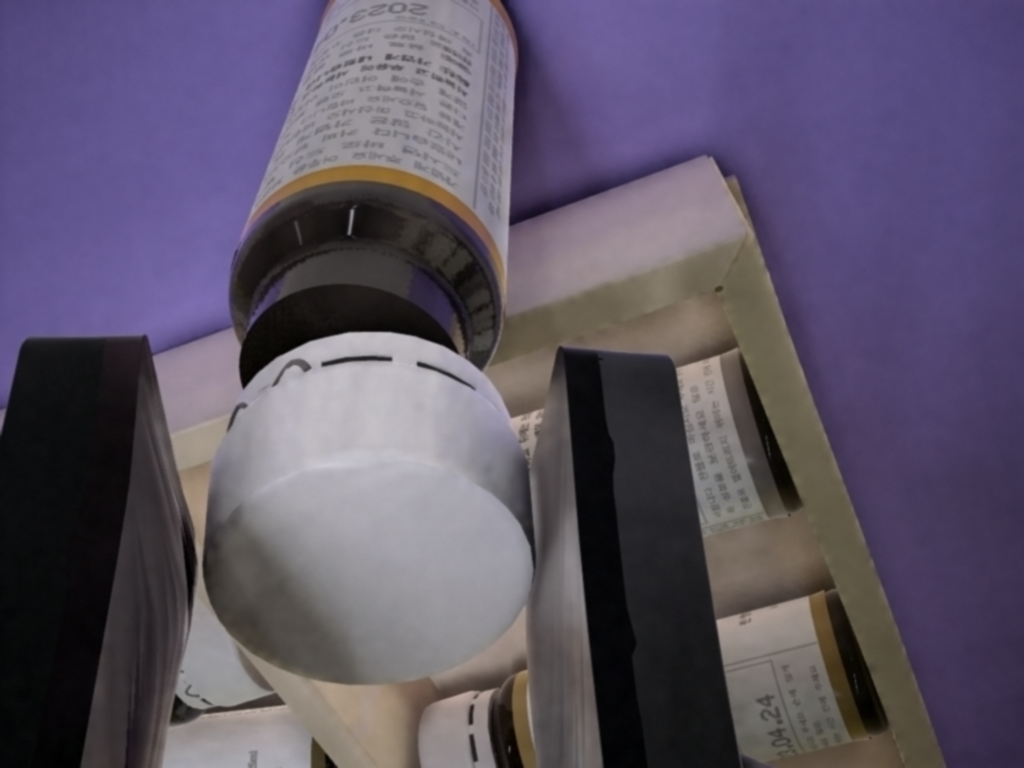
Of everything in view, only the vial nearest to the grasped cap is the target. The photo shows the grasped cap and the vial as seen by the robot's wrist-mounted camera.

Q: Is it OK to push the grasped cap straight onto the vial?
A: No. Swing the grasped cap's rear end 6° to the left, pivoting on its leading end. Shift the grasped cap 2 mm to the left and 3 mm away from the viewer. Then guide it straight on.
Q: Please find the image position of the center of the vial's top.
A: (352, 379)
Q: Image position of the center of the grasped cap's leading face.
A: (371, 446)
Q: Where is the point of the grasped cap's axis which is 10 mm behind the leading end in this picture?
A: (371, 544)
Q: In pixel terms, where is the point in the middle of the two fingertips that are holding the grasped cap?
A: (374, 425)
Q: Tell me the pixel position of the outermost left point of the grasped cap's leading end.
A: (226, 430)
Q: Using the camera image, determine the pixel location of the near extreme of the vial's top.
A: (369, 285)
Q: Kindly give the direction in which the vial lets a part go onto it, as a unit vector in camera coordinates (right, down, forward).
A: [0.02, -0.60, 0.80]
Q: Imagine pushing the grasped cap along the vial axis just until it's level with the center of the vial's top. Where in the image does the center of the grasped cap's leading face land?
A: (386, 359)
